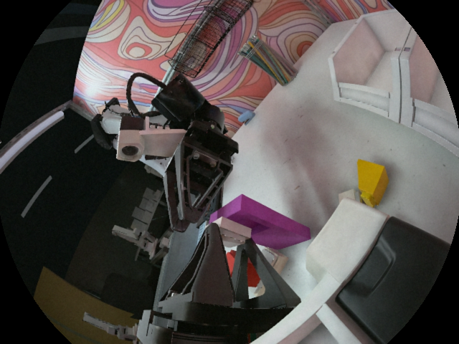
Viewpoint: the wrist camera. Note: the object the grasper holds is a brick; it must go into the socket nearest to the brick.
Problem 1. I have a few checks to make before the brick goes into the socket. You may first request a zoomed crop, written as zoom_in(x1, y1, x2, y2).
zoom_in(160, 150, 300, 290)
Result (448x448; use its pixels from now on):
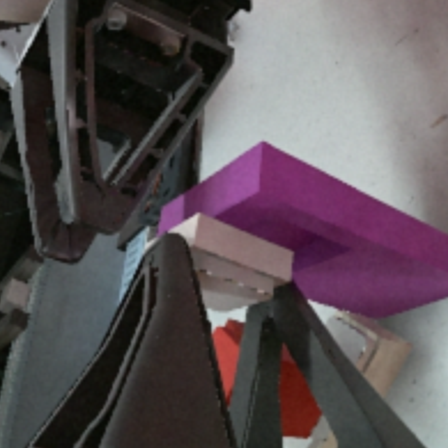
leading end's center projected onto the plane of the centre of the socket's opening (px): (218, 234)
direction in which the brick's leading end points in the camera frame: [0.14, -0.71, 0.69]
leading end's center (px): (216, 248)
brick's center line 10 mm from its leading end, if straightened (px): (212, 279)
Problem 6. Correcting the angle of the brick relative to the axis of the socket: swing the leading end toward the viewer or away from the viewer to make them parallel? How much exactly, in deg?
0.1° toward
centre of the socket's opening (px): (277, 249)
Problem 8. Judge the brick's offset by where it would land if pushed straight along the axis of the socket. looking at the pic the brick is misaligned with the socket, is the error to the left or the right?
to the left
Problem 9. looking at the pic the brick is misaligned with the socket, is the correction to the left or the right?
to the right
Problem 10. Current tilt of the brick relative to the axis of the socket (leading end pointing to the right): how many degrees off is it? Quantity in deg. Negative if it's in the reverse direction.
1.6
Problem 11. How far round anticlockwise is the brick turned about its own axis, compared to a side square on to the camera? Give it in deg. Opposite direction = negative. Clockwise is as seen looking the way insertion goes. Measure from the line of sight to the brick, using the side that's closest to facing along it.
-29.6
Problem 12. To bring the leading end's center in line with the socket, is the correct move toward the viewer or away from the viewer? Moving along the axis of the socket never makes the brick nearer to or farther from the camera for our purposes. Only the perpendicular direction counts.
away
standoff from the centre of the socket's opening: 0.5 cm
